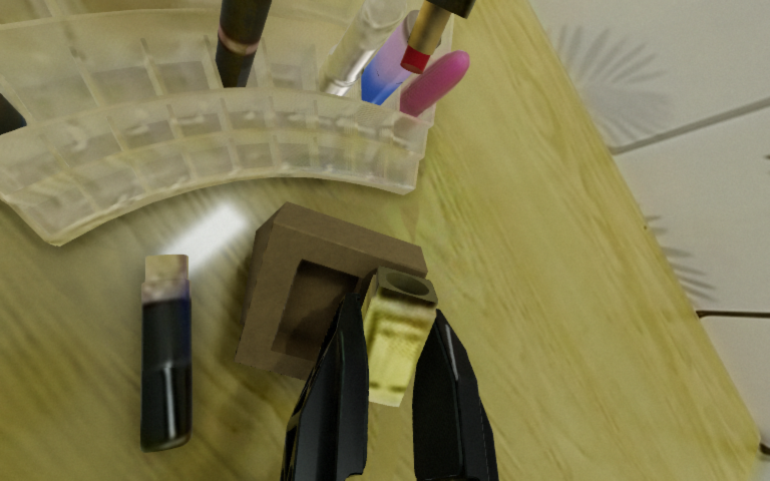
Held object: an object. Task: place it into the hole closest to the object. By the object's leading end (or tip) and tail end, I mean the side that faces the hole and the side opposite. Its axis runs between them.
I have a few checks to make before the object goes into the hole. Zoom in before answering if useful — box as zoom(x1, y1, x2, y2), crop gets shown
zoom(180, 81, 580, 481)
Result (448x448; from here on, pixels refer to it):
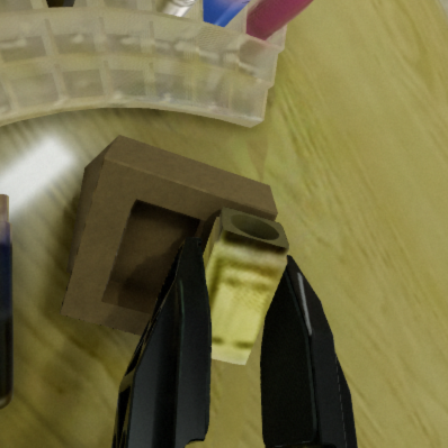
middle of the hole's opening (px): (151, 262)
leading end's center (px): (231, 267)
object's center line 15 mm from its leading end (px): (234, 291)
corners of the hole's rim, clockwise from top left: (133, 198), (206, 221), (167, 319), (100, 301)
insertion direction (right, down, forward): [-0.03, -0.38, 0.92]
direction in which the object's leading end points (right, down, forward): [-0.05, -0.29, 0.96]
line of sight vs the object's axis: 28.5°
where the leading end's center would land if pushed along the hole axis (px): (231, 260)
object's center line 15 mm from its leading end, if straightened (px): (233, 295)
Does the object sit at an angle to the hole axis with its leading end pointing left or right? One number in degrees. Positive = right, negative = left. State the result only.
-0.4
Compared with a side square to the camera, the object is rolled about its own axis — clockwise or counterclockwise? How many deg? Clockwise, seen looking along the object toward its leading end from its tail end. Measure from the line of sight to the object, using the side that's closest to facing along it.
24.3° clockwise
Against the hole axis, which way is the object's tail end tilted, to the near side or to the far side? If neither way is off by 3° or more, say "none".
near side
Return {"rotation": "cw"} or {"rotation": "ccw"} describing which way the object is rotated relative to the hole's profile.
{"rotation": "ccw"}
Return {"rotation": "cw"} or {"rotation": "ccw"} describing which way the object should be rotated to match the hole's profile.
{"rotation": "cw"}
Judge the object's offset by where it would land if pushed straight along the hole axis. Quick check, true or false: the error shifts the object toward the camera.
True
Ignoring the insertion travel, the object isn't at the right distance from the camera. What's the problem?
It's too close to the camera.
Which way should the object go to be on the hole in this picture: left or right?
left
